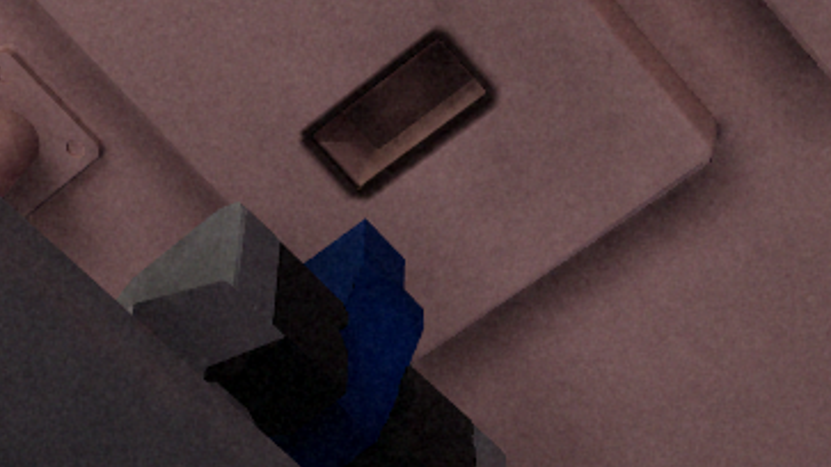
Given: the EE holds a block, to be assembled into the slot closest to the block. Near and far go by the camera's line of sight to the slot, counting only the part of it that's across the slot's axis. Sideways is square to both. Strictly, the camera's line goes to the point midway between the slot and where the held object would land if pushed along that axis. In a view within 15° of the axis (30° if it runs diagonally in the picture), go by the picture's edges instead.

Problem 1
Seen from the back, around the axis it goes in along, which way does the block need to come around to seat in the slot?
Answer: Counterclockwise
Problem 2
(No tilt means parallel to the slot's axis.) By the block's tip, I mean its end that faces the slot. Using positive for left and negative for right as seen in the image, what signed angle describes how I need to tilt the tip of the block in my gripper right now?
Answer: -11°
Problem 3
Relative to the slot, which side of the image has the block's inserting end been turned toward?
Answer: Left
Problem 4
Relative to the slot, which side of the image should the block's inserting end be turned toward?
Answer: Right
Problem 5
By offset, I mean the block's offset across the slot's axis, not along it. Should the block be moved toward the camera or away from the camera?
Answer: toward the camera
